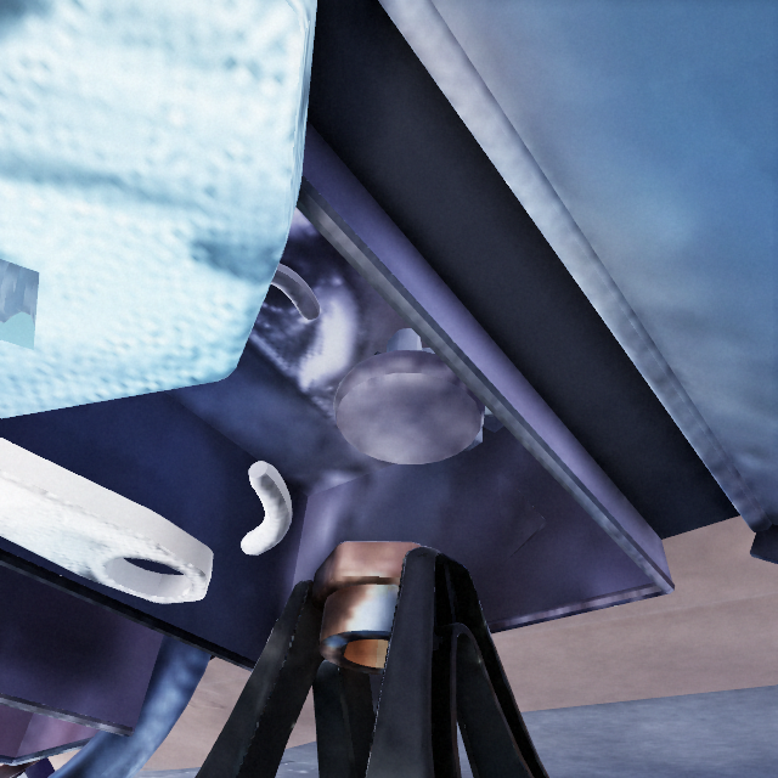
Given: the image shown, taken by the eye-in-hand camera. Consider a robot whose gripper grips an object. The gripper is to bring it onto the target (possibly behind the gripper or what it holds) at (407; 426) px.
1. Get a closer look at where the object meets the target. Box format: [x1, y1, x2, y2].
[130, 280, 560, 710]
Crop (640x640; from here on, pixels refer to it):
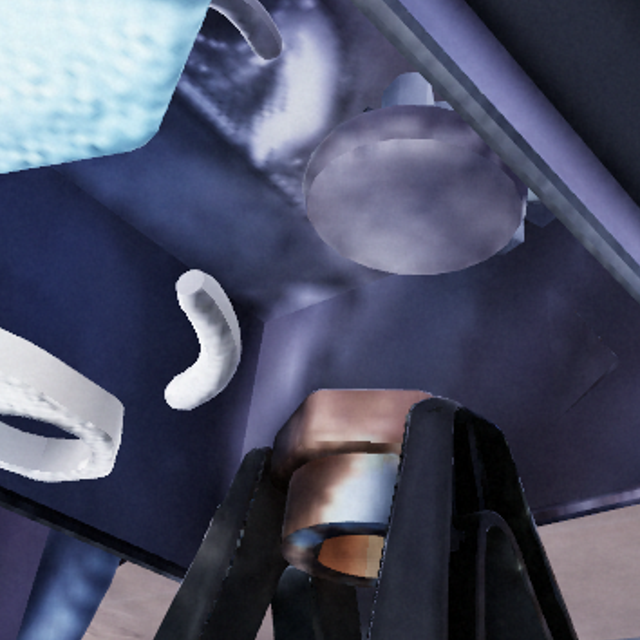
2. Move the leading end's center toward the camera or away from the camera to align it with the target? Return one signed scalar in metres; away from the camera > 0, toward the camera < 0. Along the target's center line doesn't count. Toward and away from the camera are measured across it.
-0.013
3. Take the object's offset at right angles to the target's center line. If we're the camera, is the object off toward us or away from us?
away from us
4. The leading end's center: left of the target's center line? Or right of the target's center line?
left
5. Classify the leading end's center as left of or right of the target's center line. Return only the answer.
left
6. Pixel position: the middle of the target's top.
[413, 217]
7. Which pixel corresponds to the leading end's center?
[381, 432]
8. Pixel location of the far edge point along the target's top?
[408, 280]
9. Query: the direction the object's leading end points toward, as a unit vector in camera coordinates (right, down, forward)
[0.07, -0.74, 0.67]
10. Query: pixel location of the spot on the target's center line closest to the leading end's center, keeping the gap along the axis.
[404, 384]
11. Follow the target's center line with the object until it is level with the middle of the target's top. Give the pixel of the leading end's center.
[392, 271]
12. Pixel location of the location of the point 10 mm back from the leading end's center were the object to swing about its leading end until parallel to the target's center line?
[375, 508]
